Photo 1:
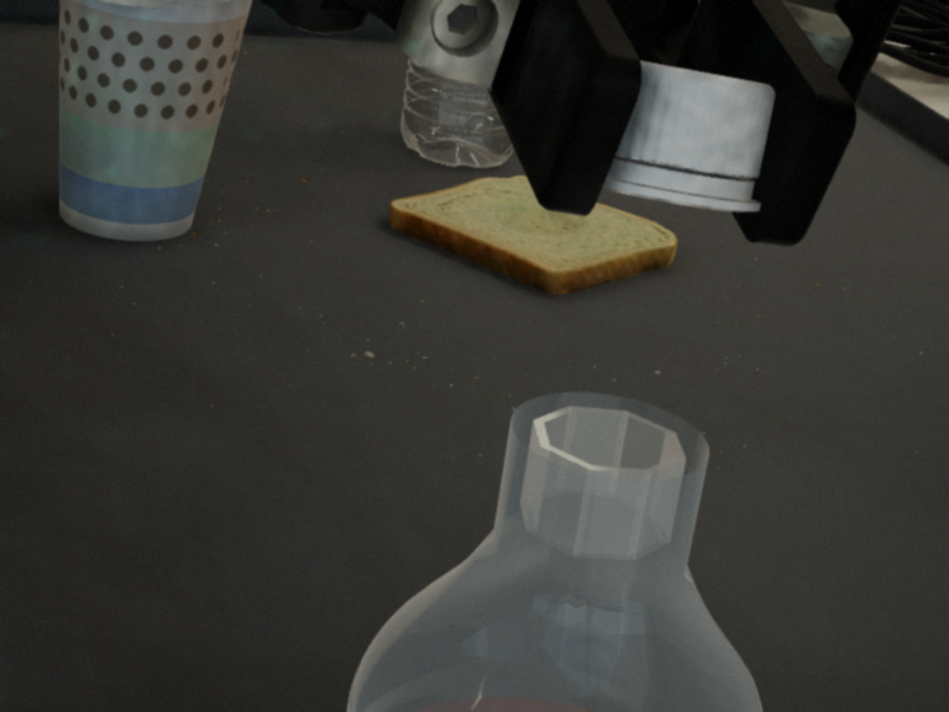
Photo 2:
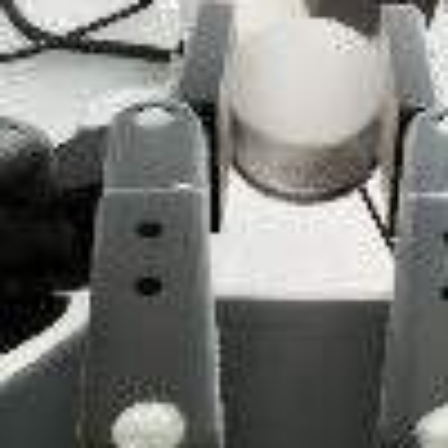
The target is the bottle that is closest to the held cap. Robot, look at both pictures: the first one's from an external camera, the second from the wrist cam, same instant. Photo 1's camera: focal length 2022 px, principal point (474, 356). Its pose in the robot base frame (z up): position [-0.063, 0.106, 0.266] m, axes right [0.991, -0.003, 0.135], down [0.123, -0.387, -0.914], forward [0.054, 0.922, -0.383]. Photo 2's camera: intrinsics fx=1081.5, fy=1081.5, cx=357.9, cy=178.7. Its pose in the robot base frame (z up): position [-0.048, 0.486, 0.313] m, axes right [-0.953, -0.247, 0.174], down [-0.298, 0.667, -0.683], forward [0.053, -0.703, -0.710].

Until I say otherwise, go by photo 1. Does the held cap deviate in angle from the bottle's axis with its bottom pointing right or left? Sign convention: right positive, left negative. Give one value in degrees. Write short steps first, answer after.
Bottom at (654, 194)
10 mm back along its center line: (669, 117)
If it were straight, that would be at (667, 120)
The difference has a component of 1.3 px right
At about 7.81 px/mm, that's 1.3 / 7.81 = 0.2 mm
Its back end leans asin(0.2 / 10) = 1° that way, so its bottom points left
Answer: -1
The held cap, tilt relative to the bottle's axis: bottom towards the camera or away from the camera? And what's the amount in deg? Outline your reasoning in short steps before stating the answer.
If it were straight, the held cap would be seen about 73° from end-on
It's seen about 86° from end-on
Its back end leans 86 - 73 = 13° away from the camera, so its bottom points towards the camera
Answer: Towards, 13°
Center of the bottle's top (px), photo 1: (609, 439)
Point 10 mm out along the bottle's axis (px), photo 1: (621, 372)
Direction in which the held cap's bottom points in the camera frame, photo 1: [-0.18, 0.97, 0.16]
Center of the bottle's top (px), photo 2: (279, 269)
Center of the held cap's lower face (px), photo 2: (304, 136)
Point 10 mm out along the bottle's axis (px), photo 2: (285, 235)
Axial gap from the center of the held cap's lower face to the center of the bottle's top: 35.4 mm
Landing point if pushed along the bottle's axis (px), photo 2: (278, 268)
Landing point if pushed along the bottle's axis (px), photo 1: (610, 439)
